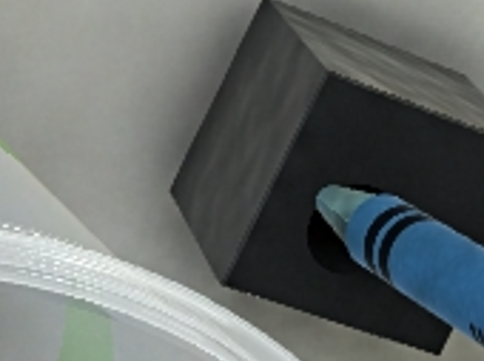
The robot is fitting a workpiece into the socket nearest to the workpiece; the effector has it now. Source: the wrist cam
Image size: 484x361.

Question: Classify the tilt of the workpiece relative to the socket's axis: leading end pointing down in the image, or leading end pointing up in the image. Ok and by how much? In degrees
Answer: Down, 7.1°
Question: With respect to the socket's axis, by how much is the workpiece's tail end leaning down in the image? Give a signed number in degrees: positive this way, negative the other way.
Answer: -7.1
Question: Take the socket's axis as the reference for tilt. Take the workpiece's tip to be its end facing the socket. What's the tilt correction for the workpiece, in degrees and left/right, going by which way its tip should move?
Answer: 8.1° right
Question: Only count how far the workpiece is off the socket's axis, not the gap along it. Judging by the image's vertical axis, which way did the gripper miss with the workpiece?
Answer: Up
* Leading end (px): [328, 199]
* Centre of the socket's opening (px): [353, 230]
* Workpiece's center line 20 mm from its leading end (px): [411, 251]
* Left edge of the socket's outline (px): [306, 237]
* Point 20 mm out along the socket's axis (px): [410, 308]
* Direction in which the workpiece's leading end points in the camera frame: [-0.45, -0.13, 0.88]
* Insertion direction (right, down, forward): [-0.33, -0.27, 0.91]
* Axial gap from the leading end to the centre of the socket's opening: 8 mm
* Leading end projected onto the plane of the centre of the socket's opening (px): [309, 172]
